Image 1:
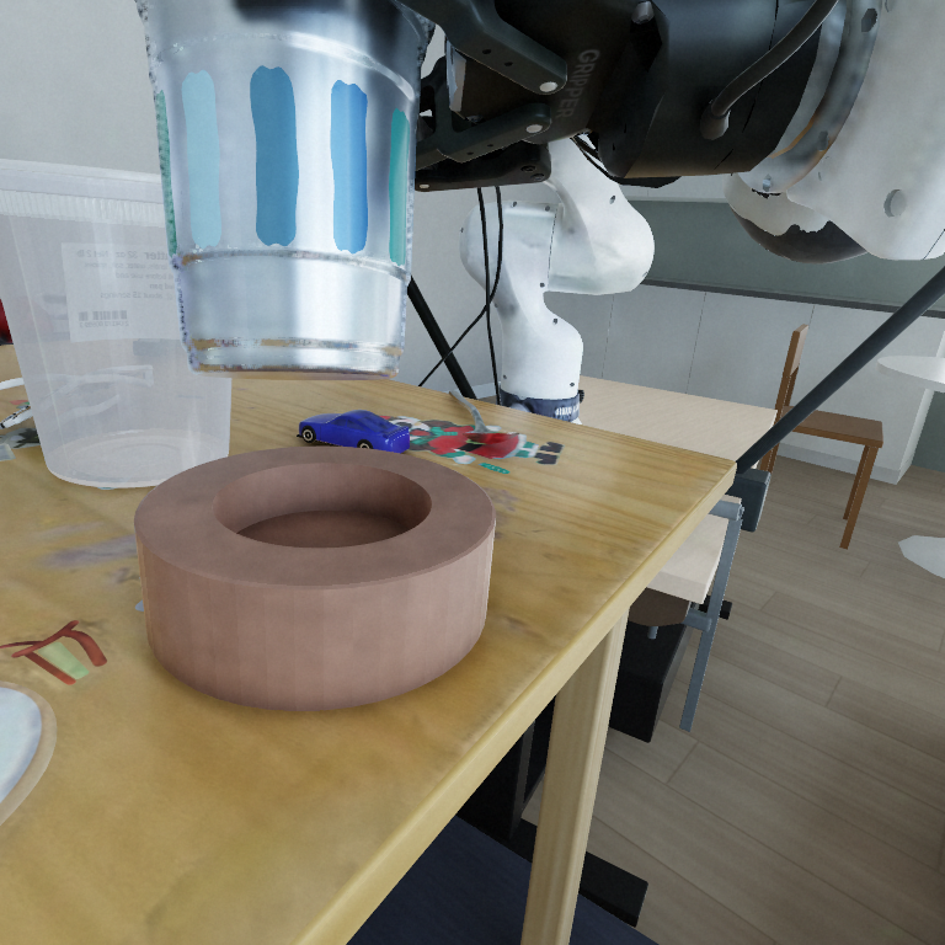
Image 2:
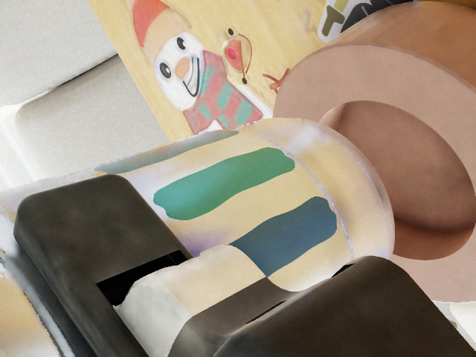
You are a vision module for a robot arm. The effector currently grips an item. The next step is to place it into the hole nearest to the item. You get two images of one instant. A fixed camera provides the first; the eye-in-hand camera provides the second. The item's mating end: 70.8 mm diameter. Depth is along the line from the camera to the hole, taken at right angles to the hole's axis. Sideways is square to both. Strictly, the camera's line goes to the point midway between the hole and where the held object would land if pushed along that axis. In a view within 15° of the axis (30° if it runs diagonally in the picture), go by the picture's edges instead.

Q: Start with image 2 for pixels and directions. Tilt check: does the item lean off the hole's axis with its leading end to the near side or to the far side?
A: Far side
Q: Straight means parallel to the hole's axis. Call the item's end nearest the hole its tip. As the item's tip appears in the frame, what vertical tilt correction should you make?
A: Tip tilted up
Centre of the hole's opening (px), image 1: [326, 499]
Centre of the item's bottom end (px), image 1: [297, 376]
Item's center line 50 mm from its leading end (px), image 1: [294, 219]
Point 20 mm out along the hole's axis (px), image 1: [326, 442]
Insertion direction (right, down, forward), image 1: [-0.08, 0.94, 0.35]
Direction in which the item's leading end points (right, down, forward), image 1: [0.00, 0.99, 0.10]
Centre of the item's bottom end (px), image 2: [308, 210]
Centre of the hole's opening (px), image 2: [385, 184]
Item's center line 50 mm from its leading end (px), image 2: [206, 273]
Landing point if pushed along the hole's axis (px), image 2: [371, 153]
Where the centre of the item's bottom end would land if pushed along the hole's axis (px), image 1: [299, 487]
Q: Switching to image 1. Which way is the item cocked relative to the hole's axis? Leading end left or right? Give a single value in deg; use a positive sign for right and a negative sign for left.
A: 1
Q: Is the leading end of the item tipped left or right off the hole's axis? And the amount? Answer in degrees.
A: Right, 1°
